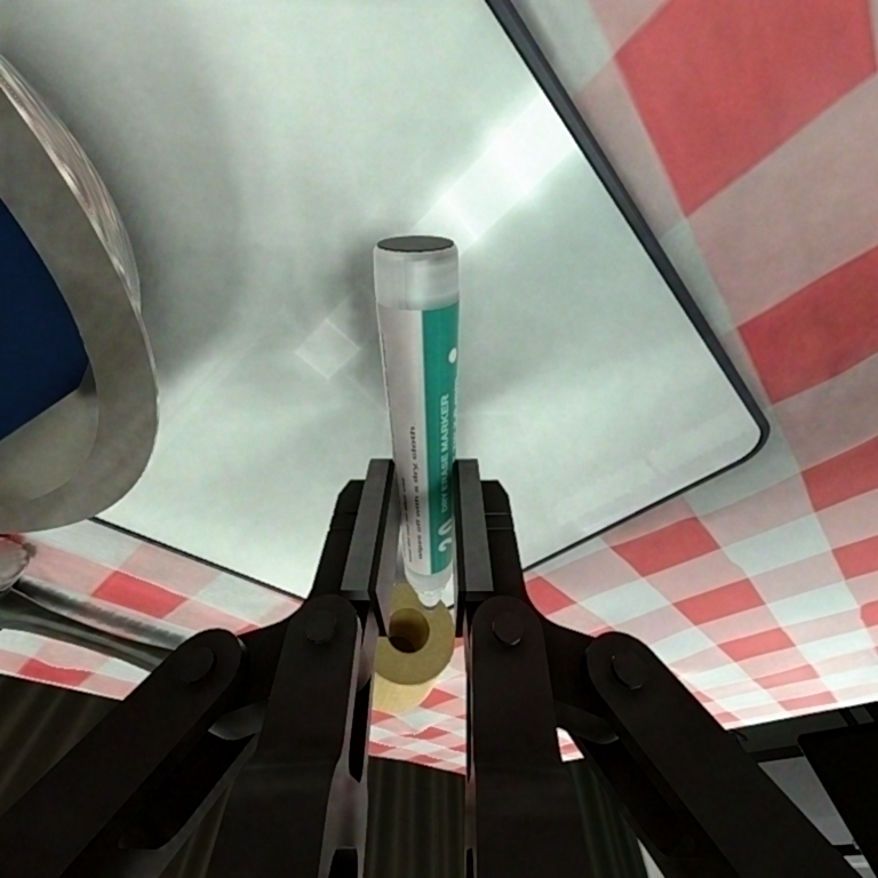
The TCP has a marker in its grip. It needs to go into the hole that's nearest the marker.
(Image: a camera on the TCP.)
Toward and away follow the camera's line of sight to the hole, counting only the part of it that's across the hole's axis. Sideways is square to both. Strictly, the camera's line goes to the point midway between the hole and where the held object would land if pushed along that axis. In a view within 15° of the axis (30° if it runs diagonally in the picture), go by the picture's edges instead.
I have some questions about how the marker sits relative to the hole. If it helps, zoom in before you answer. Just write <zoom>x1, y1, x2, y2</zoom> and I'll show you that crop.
<zoom>360, 470, 550, 660</zoom>
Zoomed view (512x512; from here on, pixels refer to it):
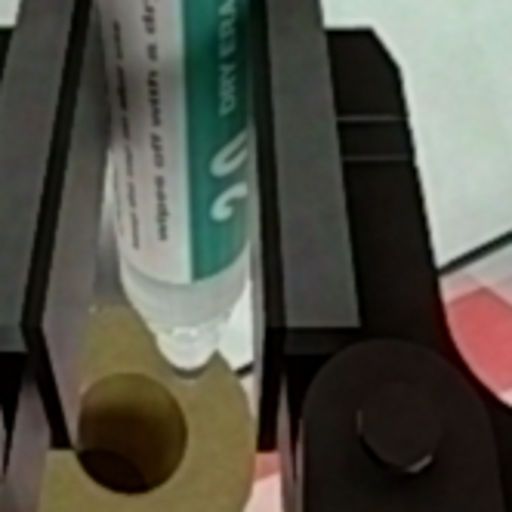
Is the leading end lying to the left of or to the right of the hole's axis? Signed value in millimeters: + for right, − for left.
4.9
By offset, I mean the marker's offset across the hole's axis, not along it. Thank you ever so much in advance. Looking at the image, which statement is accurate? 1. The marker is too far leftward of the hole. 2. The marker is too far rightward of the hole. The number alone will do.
2
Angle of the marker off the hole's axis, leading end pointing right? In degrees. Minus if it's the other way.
14
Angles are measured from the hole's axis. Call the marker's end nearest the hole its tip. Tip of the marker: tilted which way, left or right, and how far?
14° to the right
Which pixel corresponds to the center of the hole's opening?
[129, 431]
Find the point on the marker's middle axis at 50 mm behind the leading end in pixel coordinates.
[180, 146]
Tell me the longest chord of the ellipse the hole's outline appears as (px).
124 px
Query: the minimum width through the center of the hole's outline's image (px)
116 px
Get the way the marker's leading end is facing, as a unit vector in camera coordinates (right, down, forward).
[0.01, 0.80, 0.61]
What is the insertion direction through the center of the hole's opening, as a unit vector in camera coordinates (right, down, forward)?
[-0.23, 0.75, 0.62]
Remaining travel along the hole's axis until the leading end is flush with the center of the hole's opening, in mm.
20.5 mm
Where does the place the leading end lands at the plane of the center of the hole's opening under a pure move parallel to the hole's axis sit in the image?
[160, 440]
